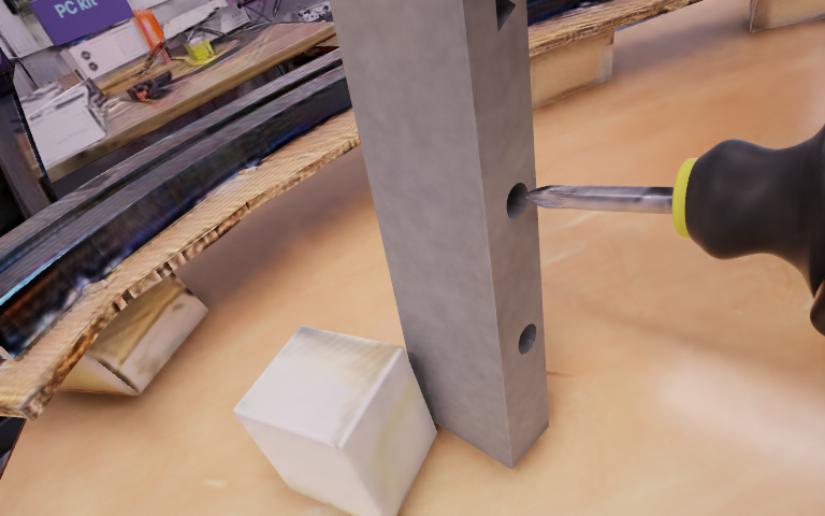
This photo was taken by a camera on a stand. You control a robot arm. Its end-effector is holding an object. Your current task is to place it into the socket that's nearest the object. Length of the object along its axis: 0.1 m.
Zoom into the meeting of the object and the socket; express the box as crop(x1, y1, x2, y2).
crop(440, 110, 620, 290)
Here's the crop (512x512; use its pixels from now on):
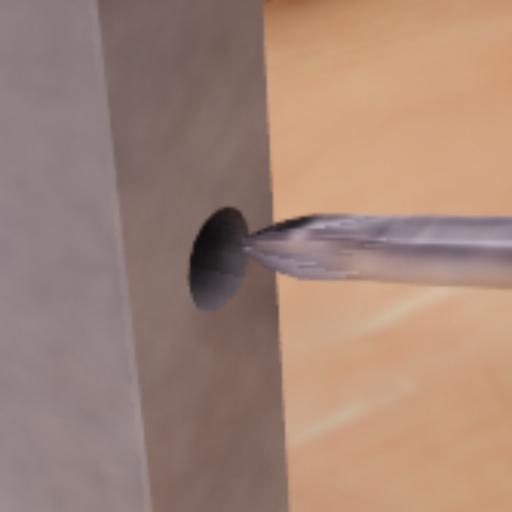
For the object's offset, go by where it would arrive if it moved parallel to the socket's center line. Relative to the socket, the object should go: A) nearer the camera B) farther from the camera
B
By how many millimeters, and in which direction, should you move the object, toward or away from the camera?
4.1 mm away from the camera
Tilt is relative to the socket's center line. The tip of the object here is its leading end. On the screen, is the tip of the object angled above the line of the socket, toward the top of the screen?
No
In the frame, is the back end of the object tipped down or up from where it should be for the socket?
up
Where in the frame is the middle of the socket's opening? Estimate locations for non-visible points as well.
(219, 260)
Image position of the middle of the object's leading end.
(246, 244)
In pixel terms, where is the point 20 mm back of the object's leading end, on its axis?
(464, 252)
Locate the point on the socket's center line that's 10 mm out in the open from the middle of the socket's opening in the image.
(314, 281)
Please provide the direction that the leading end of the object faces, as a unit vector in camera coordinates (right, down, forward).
[-0.73, -0.11, 0.67]
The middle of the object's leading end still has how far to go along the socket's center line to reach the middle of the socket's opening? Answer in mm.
4.9 mm
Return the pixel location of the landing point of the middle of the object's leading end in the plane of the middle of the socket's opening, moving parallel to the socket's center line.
(200, 235)
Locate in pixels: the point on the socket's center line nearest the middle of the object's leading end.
(264, 270)
